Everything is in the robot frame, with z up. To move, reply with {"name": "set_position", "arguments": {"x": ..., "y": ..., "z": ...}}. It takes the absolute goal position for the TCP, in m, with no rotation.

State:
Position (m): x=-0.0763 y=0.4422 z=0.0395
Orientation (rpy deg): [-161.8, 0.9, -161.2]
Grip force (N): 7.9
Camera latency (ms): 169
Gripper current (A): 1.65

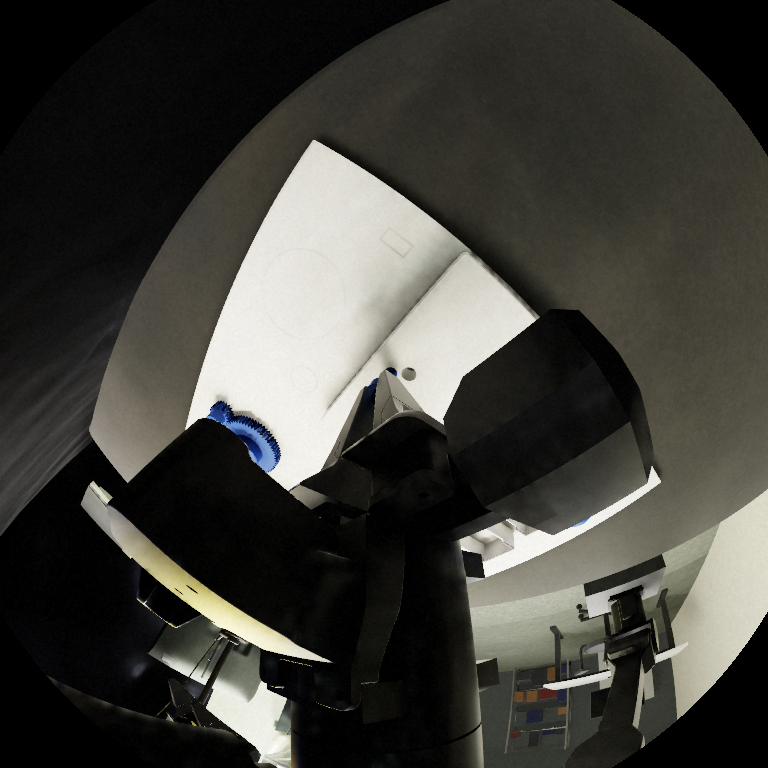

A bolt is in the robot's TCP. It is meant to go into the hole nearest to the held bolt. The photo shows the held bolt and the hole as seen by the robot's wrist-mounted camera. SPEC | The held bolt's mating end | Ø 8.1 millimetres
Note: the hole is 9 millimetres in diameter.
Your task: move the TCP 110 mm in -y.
{"name": "set_position", "arguments": {"x": -0.0763, "y": 0.3322, "z": 0.0395}}

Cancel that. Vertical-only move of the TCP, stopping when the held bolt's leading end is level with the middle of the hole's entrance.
{"name": "set_position", "arguments": {"x": -0.0763, "y": 0.4422, "z": 0.0375}}
